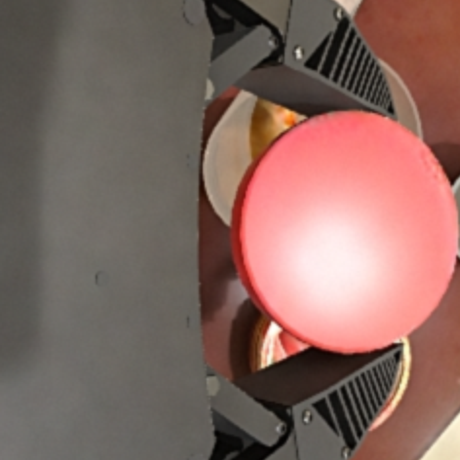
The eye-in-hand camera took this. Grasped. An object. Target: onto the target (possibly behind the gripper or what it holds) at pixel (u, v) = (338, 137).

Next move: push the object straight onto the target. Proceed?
No. Shift the object 29.4 mm toward the top of the picture and 7.9 mm away from the viewer. Then push it straight on.
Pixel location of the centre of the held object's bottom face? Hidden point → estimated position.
[340, 231]
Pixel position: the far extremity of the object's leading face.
[433, 205]
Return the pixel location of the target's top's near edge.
[245, 156]
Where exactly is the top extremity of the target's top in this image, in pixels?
[323, 42]
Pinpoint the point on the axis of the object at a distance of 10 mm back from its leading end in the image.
[351, 231]
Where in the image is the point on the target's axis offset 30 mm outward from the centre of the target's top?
[374, 122]
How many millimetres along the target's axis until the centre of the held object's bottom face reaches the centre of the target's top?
4.6 mm
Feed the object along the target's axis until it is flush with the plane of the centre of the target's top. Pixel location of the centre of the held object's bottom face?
[335, 231]
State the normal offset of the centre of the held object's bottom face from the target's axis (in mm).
30.5
